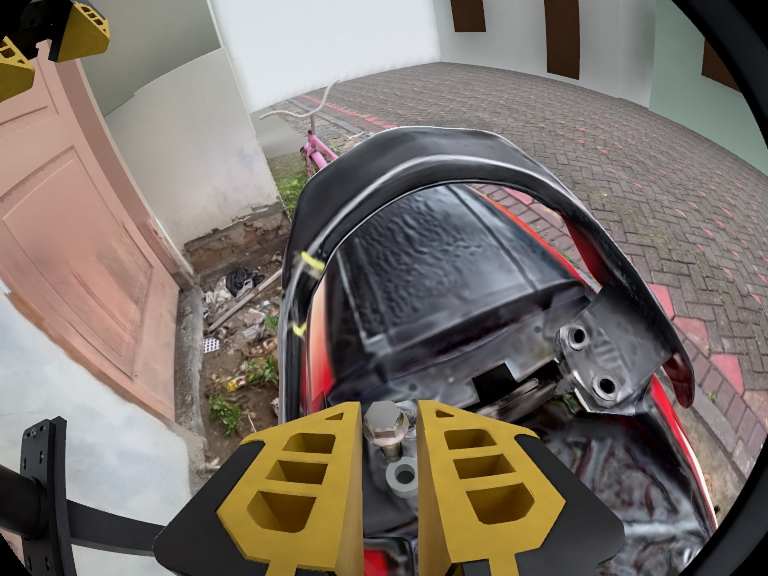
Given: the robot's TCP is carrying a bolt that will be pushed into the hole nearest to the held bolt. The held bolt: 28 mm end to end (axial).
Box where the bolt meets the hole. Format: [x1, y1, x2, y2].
[340, 410, 450, 520]
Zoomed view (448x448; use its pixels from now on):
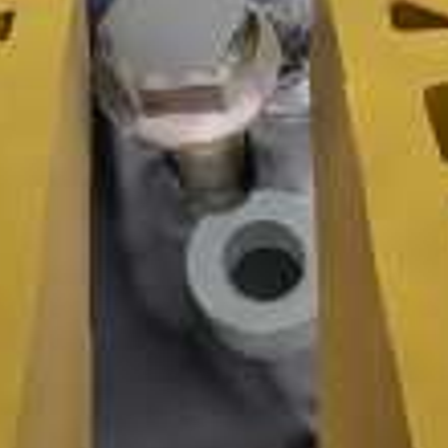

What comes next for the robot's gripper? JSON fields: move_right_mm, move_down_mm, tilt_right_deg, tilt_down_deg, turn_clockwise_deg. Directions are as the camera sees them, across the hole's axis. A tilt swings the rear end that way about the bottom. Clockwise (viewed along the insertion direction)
{"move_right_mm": 3.4, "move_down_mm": 3.8, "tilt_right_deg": 2, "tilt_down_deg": 12, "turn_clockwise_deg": 0}

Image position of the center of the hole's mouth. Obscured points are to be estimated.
(263, 260)

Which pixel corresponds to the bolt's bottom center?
(217, 183)

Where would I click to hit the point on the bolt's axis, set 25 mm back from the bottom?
(182, 41)

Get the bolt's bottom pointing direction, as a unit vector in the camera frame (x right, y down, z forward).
[0.12, 0.81, 0.58]

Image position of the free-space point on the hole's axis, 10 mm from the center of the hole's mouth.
(261, 244)

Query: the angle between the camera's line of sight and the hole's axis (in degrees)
9°
